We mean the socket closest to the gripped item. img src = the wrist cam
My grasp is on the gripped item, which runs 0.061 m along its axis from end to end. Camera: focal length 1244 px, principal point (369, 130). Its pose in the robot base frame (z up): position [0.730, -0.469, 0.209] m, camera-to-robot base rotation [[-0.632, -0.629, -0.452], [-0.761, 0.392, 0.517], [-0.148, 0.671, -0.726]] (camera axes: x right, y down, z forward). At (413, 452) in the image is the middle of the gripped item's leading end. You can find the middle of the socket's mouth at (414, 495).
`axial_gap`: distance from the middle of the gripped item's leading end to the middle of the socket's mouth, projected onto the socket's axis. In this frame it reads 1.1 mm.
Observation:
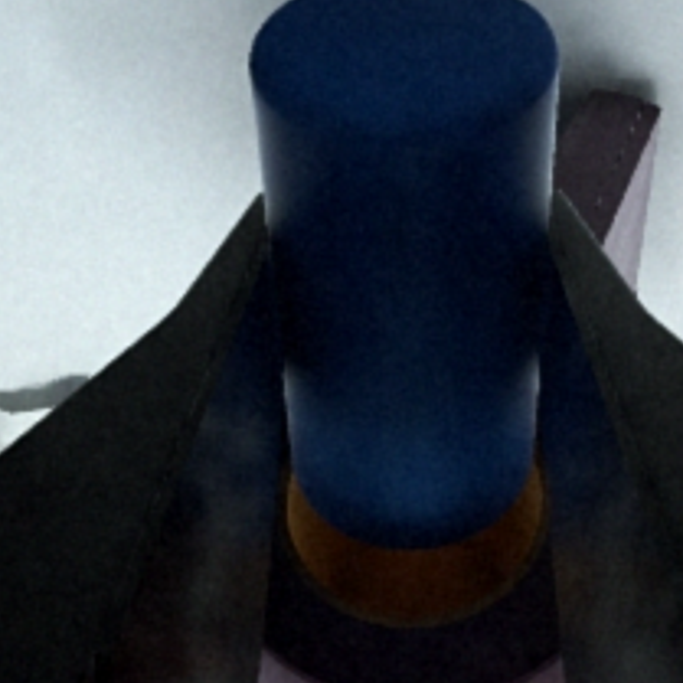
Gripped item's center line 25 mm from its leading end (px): (410, 310)
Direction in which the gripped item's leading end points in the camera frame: [0.03, 0.80, 0.60]
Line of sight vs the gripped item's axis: 39°
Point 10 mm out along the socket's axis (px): (412, 449)
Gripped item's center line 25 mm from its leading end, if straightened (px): (407, 325)
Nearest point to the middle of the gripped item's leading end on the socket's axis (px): (414, 490)
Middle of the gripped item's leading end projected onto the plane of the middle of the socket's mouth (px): (413, 457)
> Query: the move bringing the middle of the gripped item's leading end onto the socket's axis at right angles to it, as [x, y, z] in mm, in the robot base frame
[-0.5, -0.7, 5.4]
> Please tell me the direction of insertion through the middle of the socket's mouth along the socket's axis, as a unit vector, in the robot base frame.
[-0.80, 0.60, 0.00]
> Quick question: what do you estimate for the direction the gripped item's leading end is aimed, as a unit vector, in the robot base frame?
[-0.79, 0.60, 0.09]
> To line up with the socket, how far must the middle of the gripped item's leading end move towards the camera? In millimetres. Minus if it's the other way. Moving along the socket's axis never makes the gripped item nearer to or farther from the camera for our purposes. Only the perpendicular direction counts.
5.5
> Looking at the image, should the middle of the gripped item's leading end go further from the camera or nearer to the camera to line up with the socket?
Nearer
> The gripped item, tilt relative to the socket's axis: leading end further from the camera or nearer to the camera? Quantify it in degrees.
5° nearer
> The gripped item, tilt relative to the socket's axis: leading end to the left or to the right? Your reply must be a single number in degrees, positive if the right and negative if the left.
-1
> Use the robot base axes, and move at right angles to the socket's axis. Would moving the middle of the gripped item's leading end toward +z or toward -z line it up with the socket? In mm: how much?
5.4 mm +z
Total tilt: 5°
